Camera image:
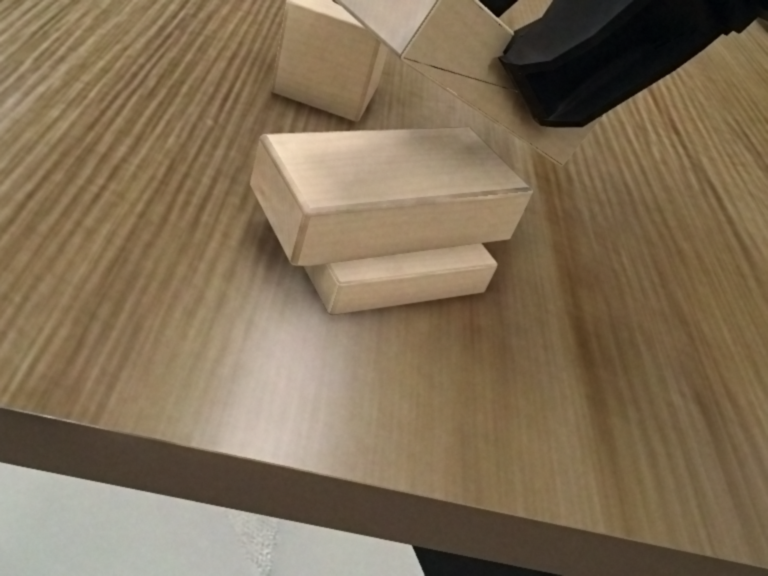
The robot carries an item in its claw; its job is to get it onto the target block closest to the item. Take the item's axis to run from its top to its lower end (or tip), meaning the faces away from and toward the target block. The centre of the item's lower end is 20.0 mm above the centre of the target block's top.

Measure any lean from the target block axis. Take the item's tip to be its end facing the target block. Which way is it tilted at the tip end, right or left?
left
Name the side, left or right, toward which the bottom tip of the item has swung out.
left
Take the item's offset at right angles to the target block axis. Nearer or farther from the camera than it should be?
farther
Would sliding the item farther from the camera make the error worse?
Yes
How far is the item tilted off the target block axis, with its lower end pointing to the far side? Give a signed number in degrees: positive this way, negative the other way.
-20
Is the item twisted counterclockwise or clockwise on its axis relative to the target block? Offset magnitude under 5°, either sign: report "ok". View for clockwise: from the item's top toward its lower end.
ok
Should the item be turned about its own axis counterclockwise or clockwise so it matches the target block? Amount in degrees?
1° clockwise
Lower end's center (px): [453, 88]
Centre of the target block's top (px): [401, 162]
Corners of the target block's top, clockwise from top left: [254, 131], [471, 123], [536, 190], [308, 213]
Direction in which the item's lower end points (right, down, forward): [-0.59, 0.75, 0.32]
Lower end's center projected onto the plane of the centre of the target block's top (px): [425, 166]
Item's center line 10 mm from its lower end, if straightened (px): [468, 44]
